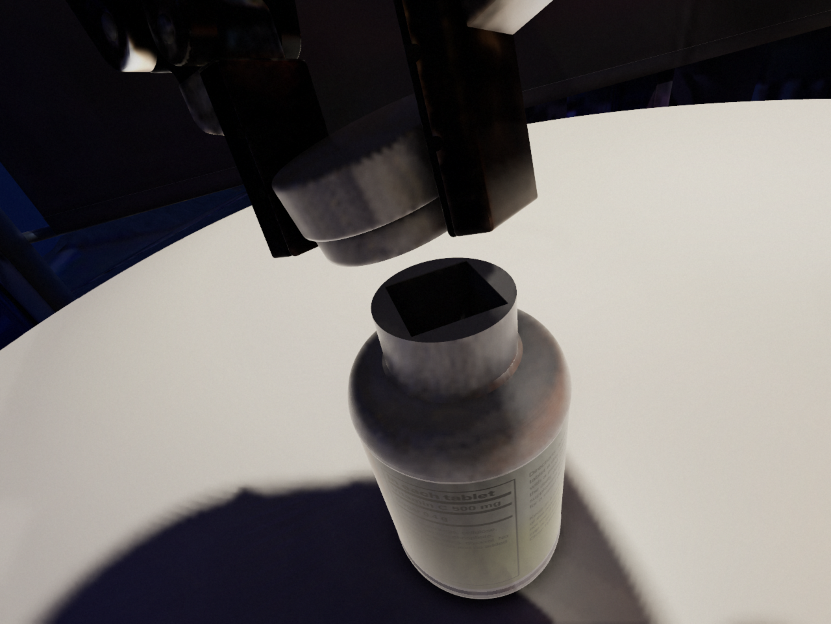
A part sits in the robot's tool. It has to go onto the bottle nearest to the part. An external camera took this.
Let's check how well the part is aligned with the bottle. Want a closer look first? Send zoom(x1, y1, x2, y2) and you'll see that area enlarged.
zoom(210, 0, 570, 360)
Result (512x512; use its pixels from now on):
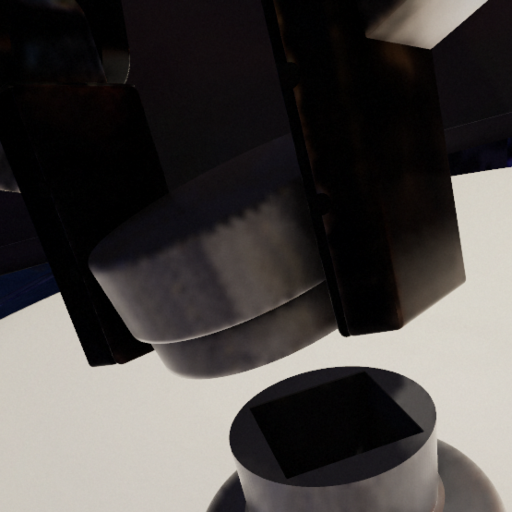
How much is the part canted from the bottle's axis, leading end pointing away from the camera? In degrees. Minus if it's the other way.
-1.3
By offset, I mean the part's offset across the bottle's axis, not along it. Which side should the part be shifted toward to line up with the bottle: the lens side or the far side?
the lens side
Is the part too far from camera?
Yes
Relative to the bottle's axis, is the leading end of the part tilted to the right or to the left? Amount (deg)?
13.7° right
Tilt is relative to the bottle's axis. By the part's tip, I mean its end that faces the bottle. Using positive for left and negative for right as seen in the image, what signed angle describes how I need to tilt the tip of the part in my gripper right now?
13.7°
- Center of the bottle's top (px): (329, 418)
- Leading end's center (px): (275, 302)
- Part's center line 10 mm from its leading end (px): (244, 237)
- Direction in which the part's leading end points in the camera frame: [0.40, 0.74, 0.54]
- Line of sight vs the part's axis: 70.5°
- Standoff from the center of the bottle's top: 0.0180 m
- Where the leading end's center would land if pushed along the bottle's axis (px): (296, 407)
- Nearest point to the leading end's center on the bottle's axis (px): (312, 309)
